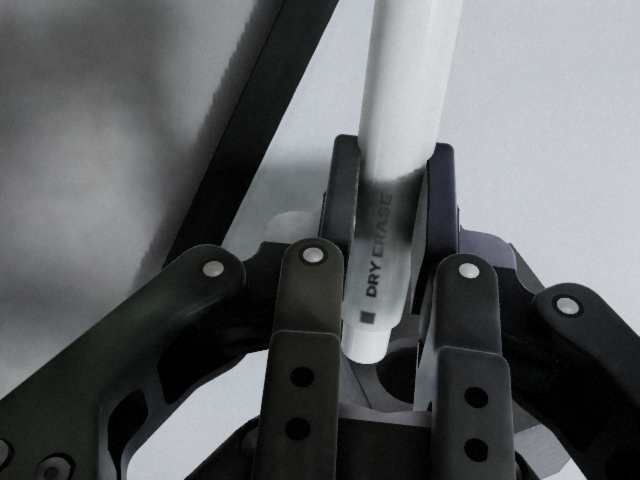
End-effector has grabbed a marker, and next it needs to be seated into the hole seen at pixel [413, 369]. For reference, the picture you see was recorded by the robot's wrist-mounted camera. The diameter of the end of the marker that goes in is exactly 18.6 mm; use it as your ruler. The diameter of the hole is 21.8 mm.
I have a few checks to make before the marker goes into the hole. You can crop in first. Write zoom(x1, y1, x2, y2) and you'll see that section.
zoom(120, 50, 500, 430)
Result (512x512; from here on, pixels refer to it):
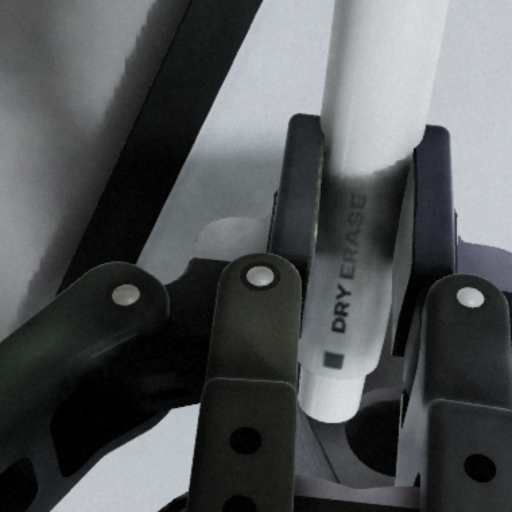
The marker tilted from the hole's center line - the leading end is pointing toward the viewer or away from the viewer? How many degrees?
Toward, 17°
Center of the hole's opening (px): (395, 430)
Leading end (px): (328, 404)
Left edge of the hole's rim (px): (346, 416)
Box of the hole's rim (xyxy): [345, 387, 445, 477]
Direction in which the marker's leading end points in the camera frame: [-0.09, 0.85, 0.51]
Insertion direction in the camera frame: [-0.06, 0.66, 0.75]
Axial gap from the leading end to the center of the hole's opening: 2.2 mm
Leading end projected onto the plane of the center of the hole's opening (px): (326, 409)
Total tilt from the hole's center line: 18°
